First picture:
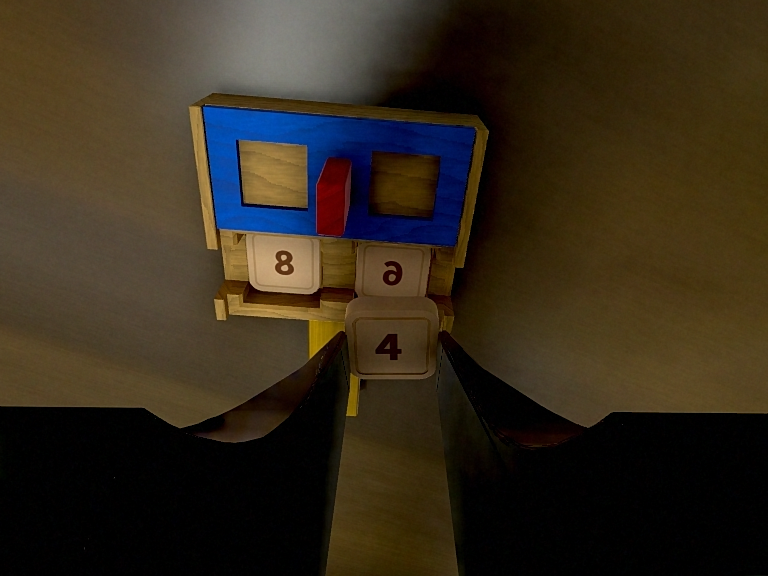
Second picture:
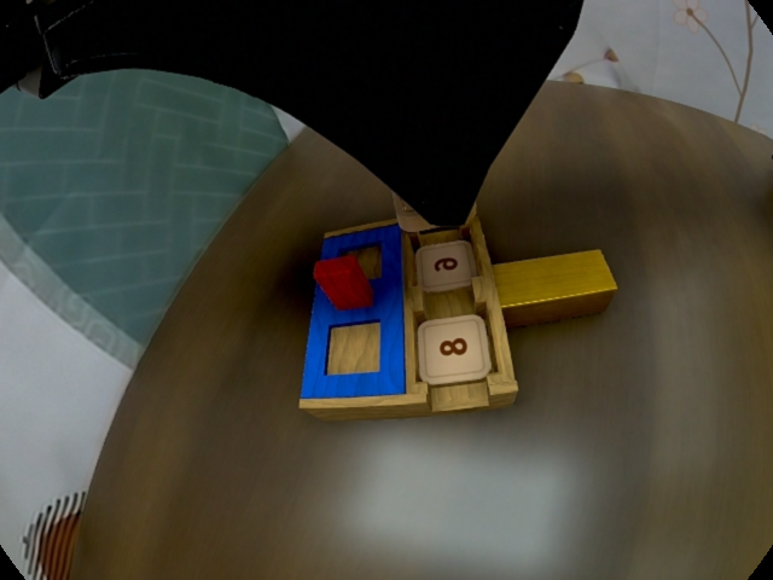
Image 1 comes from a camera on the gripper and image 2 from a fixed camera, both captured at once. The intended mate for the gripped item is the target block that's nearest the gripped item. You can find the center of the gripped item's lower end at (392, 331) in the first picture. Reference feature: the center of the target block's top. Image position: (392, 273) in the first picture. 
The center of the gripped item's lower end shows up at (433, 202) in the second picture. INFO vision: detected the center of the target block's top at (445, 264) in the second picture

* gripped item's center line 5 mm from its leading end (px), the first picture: (391, 341)
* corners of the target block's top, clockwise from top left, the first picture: (357, 237), (433, 242), (424, 306), (354, 301)
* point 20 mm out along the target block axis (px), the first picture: (392, 301)
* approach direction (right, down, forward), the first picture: [0.02, -0.52, 0.85]
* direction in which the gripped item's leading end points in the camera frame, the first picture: [0.02, -0.56, 0.83]
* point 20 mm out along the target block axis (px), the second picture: (439, 234)
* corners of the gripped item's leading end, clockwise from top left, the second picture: (392, 188), (459, 175), (480, 220), (401, 235)
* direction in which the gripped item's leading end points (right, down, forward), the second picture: [0.21, 0.57, 0.80]
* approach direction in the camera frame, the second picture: [0.26, 0.56, 0.79]
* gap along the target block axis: 37.5 mm
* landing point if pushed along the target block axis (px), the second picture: (445, 264)
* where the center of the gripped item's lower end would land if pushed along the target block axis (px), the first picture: (392, 272)
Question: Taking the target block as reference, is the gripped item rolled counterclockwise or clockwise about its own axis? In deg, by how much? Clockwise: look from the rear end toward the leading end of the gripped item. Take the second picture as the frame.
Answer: counterclockwise, 5.4°
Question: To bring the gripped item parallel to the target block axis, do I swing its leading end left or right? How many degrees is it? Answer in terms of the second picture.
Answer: right, 2.6°
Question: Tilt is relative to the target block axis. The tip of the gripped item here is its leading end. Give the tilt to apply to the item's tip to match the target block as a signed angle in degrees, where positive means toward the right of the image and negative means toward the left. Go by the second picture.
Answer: +2.6°
